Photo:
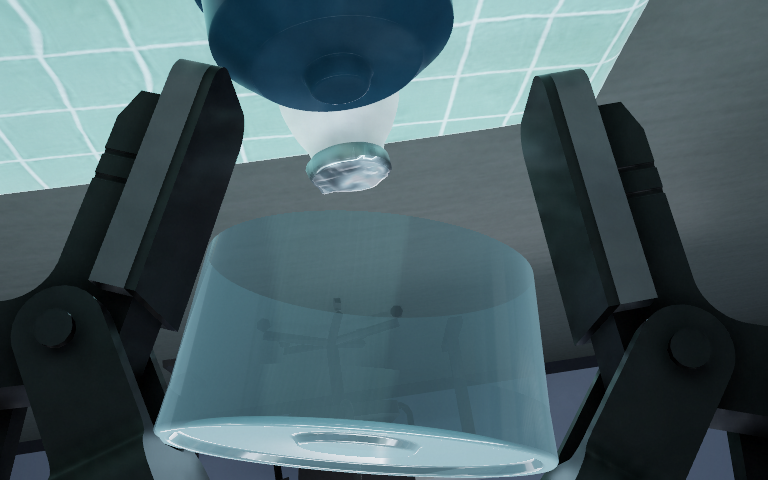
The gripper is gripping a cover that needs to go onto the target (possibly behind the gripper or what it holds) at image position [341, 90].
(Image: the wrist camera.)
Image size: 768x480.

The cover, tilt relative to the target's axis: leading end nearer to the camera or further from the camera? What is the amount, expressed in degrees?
further, 1 degree
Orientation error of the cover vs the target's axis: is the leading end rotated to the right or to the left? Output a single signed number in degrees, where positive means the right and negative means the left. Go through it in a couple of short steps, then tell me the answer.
Leading end at (370, 273)
20 mm back along its center line: (359, 409)
If it were straight, that would be at (390, 408)
The difference has a component of 30.6 px to the left
At about 7.17 px/mm, that's 30.6 / 7.17 = 4.3 mm
Its rear end leans asin(4.3 / 20) = 12° that way, so its leading end points to the right
Final answer: 12
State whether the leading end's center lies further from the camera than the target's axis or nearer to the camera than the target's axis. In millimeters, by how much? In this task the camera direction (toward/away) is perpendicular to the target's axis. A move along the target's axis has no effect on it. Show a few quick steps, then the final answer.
Leading end at (370, 273), target at (341, 90)
Gap along the axis ≈ 35.0 mm
Pushed straight on, it lands at (339, 69)
Its miss has a component of 20.8 px nearer to the camera
Scale that way ≈ 3.17 px/mm
Offset = 20.8 / 3.17 = 6.6 mm
Final answer: nearer, 6.6 mm
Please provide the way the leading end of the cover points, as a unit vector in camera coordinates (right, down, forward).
[0.07, -0.93, 0.36]
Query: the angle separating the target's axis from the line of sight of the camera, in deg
60 degrees
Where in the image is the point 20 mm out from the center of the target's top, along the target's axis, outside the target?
(357, 198)
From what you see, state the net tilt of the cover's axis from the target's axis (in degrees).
12 degrees
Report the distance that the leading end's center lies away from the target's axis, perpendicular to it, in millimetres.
6.6 mm
